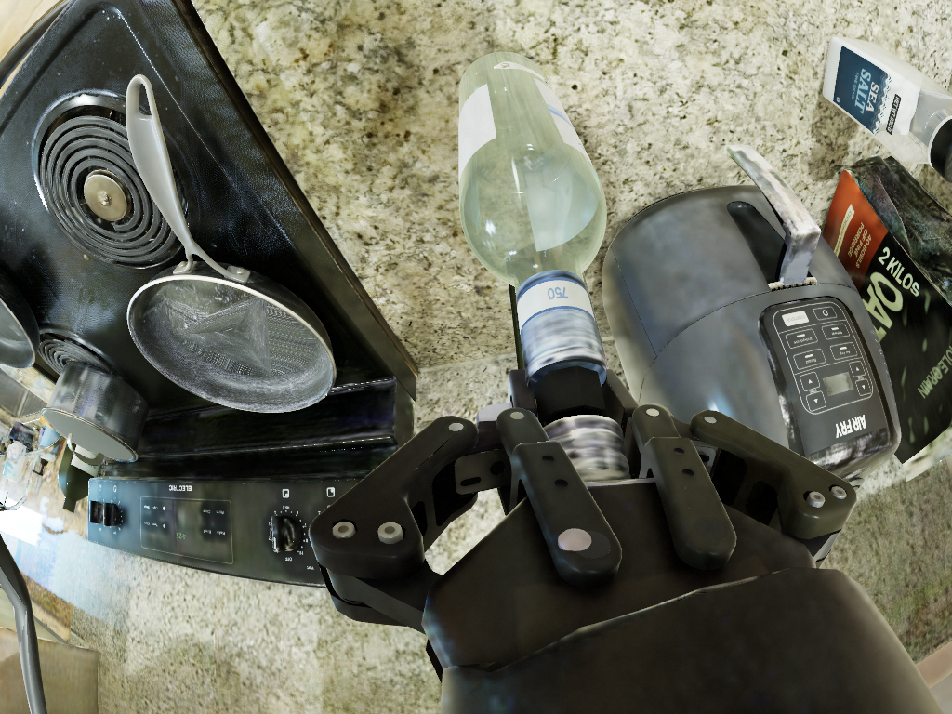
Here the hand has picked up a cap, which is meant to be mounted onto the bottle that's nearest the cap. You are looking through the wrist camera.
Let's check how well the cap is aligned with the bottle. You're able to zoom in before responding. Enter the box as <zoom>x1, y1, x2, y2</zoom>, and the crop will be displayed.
<zoom>490, 350, 650, 510</zoom>
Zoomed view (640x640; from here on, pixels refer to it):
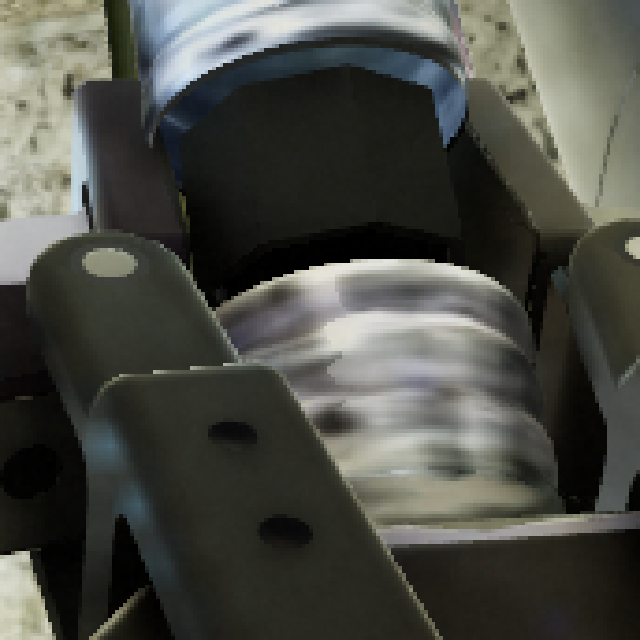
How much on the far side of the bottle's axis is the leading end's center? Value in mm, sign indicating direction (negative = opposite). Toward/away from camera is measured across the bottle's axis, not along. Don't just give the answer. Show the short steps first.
Leading end at (352, 351), bottle at (336, 288)
Gap along the axis ≈ 6.6 mm
Pushed straight on, it lands at (341, 279)
Its miss has a component of 8.2 px to the near side
Scale that way ≈ 4.89 px/mm
Offset = 8.2 / 4.89 = 1.7 mm
Answer: -1.7
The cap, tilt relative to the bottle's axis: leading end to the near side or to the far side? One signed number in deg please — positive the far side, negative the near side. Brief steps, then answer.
Leading end at (352, 351)
10 mm back along its center line: (366, 460)
If it were straight, that would be at (369, 464)
The difference has a component of 4.1 px to the near side
At about 3.92 px/mm, that's 4.1 / 3.92 = 1.0 mm
Its tail end leans asin(1.0 / 10) = 6° that way, so its leading end points to the far side
Answer: 6
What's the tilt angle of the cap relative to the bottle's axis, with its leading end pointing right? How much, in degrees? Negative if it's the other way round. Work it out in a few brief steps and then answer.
Leading end at (352, 351)
10 mm back along its center line: (366, 460)
If it were straight, that would be at (369, 464)
The difference has a component of 3.0 px left
At about 12.58 px/mm, that's 3.0 / 12.58 = 0.2 mm
Its tail end leans asin(0.2 / 10) = 1° that way, so its leading end points right
Answer: 1
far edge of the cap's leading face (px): (363, 427)
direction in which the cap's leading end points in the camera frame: [0.02, -0.77, 0.64]
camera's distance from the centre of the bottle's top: 14.4 cm
